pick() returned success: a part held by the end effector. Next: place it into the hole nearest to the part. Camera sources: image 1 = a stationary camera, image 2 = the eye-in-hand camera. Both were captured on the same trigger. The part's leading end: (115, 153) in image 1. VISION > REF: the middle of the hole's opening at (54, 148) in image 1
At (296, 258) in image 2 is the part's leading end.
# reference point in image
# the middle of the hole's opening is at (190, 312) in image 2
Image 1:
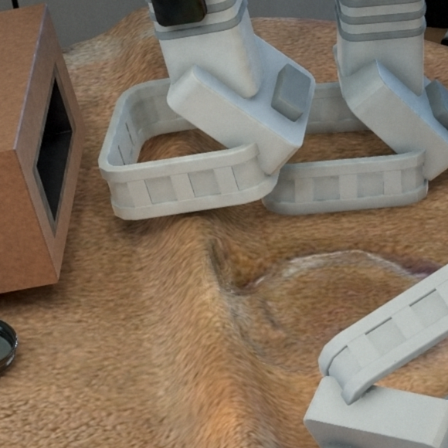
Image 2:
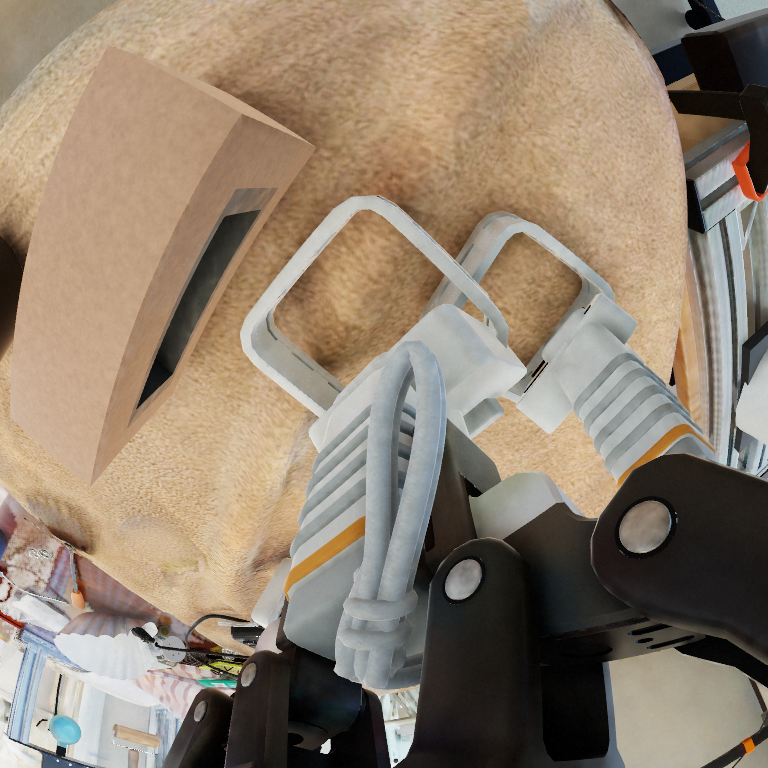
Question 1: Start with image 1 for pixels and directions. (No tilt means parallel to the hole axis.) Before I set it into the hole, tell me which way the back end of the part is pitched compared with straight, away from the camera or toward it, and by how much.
Toward the camera by 5°
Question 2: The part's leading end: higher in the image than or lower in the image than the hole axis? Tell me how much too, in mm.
Lower, 8 mm
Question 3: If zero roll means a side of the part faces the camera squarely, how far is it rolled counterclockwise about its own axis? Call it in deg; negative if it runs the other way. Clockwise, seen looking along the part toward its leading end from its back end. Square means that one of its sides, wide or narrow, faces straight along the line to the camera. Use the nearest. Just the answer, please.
+30
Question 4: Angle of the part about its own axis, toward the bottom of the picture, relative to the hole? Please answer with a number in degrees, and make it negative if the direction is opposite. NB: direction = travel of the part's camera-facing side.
+1
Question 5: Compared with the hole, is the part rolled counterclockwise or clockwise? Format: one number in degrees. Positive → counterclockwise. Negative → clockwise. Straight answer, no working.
+1
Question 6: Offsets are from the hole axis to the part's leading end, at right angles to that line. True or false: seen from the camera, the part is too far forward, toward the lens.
False
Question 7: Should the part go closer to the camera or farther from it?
Closer
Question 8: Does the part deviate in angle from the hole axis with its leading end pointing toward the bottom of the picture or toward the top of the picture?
Up
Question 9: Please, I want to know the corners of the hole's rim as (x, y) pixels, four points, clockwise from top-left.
(55, 76), (72, 130), (54, 222), (36, 166)
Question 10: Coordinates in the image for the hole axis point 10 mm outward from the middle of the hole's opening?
(76, 144)
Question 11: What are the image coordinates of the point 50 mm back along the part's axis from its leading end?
(221, 137)
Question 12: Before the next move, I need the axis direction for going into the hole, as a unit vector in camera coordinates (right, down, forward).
[-0.96, 0.17, 0.23]
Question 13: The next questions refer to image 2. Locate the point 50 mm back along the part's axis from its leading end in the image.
(396, 346)
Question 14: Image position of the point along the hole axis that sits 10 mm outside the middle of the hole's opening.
(213, 328)
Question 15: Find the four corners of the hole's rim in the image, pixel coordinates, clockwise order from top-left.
(224, 216), (261, 209), (172, 374), (135, 410)
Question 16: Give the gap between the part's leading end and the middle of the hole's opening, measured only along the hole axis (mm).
18 mm
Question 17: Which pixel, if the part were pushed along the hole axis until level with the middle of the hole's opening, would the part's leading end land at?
(256, 231)
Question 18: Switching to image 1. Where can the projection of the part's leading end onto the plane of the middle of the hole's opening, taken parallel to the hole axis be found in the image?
(76, 161)
